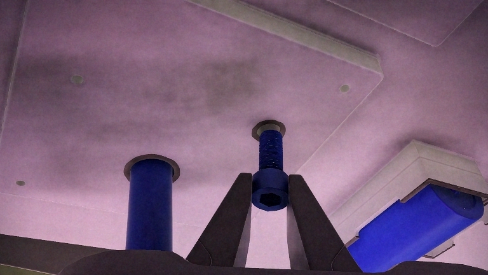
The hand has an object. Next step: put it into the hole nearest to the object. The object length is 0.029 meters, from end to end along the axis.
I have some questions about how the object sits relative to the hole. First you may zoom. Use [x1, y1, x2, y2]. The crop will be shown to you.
[210, 90, 340, 220]
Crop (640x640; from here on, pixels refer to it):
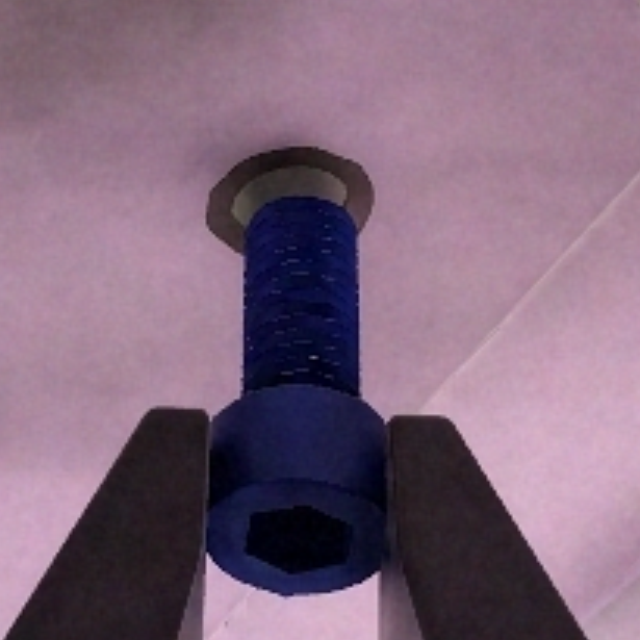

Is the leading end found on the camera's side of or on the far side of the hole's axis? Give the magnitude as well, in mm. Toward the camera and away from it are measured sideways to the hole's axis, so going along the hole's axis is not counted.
camera's side, 1.7 mm

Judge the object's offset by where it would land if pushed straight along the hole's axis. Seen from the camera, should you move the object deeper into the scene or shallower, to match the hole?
Deeper

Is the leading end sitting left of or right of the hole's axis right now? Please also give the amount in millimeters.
right, 0.5 mm

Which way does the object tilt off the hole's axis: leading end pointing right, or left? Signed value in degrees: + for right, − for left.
8

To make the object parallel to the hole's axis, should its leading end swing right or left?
left

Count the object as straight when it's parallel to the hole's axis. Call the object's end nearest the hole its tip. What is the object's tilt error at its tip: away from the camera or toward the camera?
The tip is off by 5° away from the camera.
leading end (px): (301, 229)
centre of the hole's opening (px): (290, 206)
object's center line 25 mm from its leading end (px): (293, 498)
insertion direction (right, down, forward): [-0.10, -0.75, 0.65]
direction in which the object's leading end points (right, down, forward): [0.06, -0.71, 0.70]
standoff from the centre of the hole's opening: 3.9 mm
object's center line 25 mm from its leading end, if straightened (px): (352, 511)
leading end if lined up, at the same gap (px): (297, 245)
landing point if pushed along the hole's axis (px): (294, 190)
